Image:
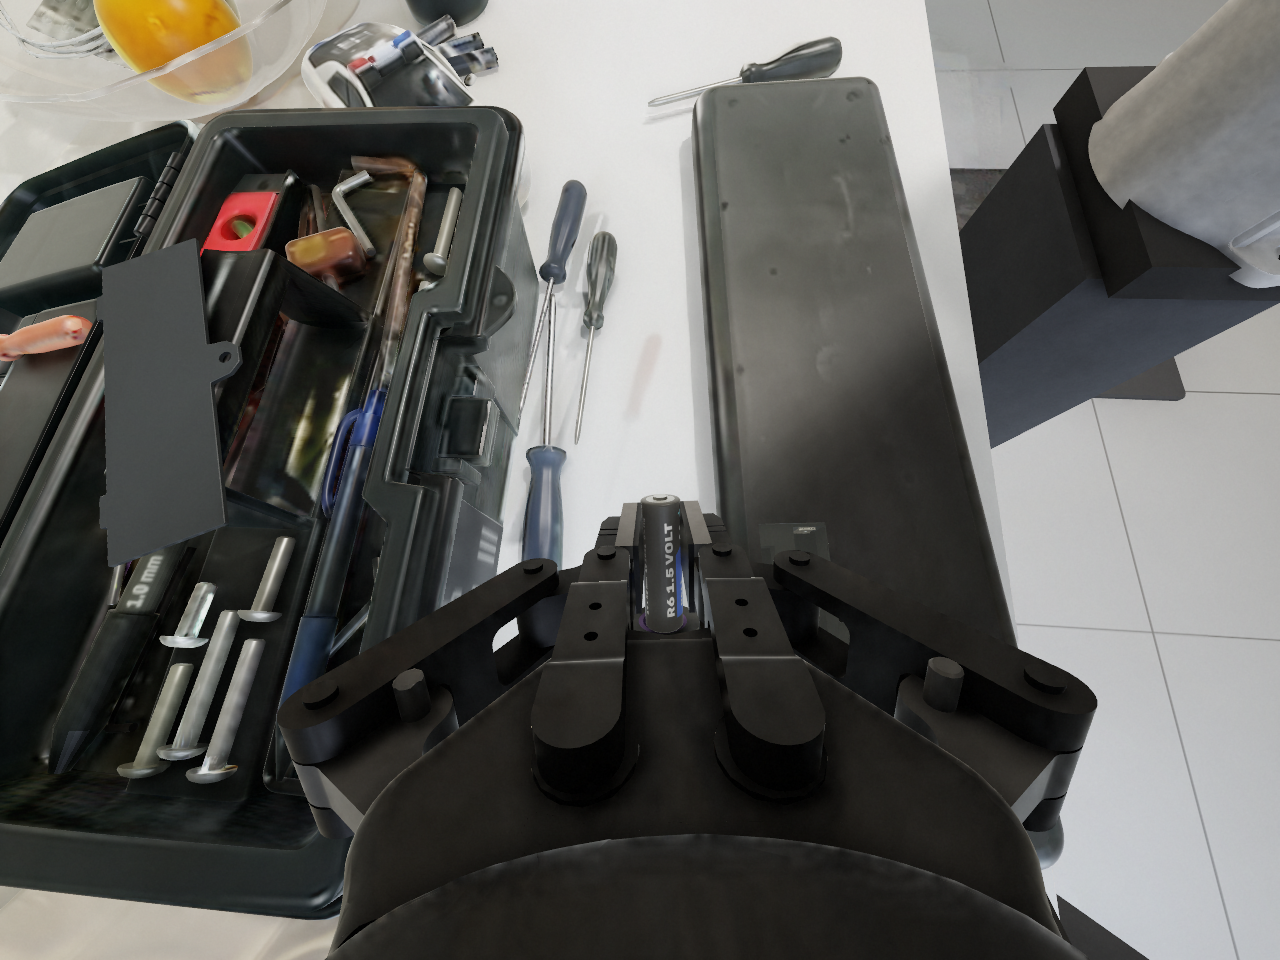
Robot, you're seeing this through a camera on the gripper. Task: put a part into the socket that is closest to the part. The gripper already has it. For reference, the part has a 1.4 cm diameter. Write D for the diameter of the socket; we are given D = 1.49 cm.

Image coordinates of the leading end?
(664, 623)

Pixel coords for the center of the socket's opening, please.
(662, 620)

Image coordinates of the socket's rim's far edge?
(662, 610)

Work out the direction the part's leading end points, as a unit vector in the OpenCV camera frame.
[0.04, 0.97, 0.23]

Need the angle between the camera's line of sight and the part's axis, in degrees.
58.9

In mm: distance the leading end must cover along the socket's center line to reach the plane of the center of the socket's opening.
1.0 mm

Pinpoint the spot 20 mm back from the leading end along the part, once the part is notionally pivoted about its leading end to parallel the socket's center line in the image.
(663, 573)

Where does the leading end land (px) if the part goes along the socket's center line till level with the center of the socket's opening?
(664, 625)

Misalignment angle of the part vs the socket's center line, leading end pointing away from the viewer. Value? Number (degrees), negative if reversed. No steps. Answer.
0.2

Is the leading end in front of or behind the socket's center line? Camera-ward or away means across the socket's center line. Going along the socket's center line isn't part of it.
in front
